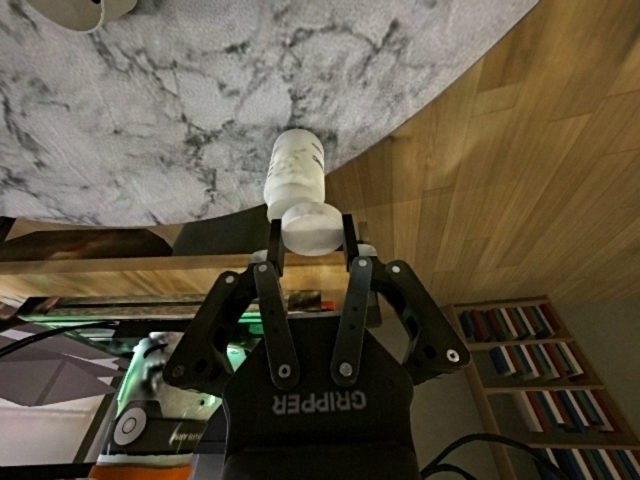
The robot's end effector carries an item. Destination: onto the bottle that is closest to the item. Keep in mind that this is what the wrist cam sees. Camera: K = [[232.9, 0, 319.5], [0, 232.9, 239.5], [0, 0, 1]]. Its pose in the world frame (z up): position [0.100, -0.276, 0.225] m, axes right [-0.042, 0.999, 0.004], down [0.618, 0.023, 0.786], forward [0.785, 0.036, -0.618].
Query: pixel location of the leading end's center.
[312, 224]
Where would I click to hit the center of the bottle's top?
[292, 217]
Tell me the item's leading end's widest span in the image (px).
63 px
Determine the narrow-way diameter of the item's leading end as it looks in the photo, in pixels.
42 px
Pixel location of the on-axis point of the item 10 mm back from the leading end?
[312, 235]
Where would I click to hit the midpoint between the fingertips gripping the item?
[312, 223]
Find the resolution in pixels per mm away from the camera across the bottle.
0.9
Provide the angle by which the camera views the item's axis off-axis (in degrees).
48°
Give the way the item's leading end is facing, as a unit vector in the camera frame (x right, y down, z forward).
[-0.03, -0.78, 0.62]
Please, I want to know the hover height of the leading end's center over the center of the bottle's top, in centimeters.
1.26 cm
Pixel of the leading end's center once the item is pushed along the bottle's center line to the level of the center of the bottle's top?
[313, 212]
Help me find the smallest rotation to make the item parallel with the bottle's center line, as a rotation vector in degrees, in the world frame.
[1, 0, 0]
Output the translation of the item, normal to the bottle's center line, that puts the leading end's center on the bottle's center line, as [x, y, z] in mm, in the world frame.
[5.7, -16.1, 0.0]
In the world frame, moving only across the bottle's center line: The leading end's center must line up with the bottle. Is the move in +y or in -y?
-y
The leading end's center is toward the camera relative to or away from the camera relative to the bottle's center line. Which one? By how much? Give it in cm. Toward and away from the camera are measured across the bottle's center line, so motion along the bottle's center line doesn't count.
toward, 0.66 cm
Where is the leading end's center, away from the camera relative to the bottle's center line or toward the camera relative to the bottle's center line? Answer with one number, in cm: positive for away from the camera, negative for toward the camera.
-0.66
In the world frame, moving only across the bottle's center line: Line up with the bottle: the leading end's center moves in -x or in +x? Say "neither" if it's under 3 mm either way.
+x
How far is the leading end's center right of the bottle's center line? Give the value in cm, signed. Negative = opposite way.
1.58
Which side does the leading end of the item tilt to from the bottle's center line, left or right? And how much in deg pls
left, 1°
